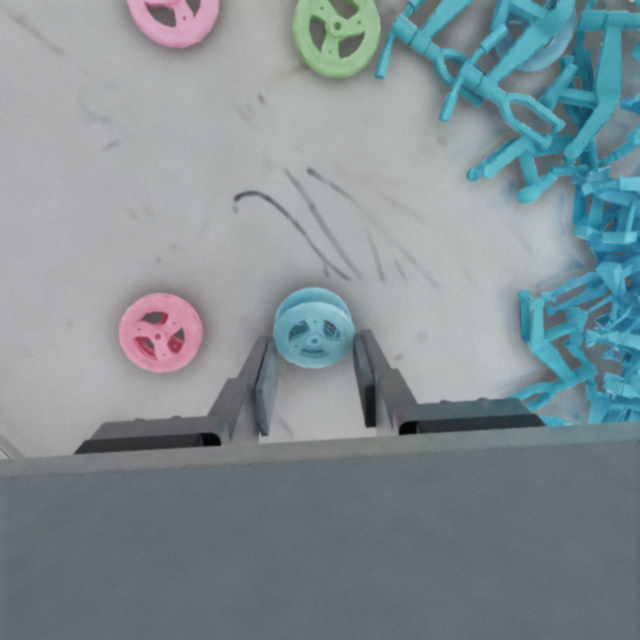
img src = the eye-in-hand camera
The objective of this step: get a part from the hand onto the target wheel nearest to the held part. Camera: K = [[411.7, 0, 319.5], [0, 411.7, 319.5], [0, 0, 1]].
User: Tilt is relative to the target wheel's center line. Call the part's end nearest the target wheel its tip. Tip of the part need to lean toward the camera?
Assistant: No

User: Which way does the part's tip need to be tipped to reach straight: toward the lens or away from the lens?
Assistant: Away from the lens, by 23°.

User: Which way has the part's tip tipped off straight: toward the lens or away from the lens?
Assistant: Toward the lens, by 23°.

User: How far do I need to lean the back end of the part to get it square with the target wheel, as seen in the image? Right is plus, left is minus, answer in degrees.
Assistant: 7°
